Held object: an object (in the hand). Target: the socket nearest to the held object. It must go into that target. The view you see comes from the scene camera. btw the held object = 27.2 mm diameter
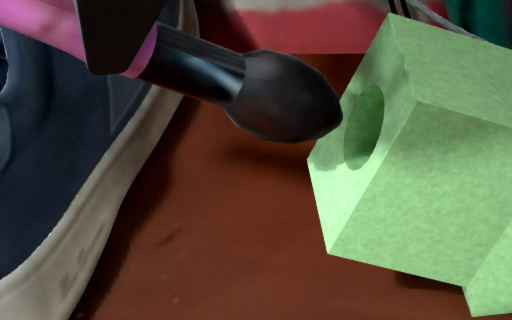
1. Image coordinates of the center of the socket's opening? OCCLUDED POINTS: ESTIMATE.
[363, 127]
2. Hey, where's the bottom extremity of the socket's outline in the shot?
[351, 170]
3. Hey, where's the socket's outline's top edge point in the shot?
[375, 83]
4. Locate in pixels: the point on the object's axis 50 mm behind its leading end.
[200, 69]
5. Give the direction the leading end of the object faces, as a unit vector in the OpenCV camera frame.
[0.84, 0.28, 0.47]
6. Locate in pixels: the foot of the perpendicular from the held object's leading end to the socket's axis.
[338, 120]
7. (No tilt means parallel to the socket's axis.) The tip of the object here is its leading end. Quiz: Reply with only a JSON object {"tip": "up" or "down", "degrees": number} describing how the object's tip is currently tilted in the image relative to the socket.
{"tip": "down", "degrees": 4}
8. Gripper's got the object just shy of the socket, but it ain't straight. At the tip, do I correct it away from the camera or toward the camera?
Toward
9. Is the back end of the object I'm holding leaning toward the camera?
Yes.
